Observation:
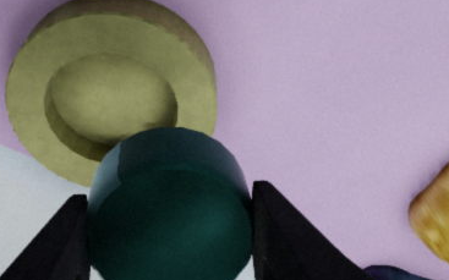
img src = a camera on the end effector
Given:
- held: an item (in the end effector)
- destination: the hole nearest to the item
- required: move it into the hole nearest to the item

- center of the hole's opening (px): (110, 110)
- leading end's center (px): (168, 198)
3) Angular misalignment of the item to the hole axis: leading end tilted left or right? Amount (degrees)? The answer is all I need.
3° left
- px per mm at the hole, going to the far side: 3.0
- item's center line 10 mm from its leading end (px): (170, 225)
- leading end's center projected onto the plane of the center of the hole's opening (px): (177, 103)
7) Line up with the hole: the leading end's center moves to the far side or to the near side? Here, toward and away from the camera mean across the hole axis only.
far side
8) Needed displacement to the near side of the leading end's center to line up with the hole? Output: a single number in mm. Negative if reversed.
-6.0
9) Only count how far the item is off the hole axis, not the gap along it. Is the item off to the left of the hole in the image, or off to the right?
It's off to the right.
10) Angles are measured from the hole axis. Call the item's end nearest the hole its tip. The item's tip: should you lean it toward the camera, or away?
toward
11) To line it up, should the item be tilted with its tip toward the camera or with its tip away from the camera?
Tilt it 10° with its tip toward the camera.
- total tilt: 11°
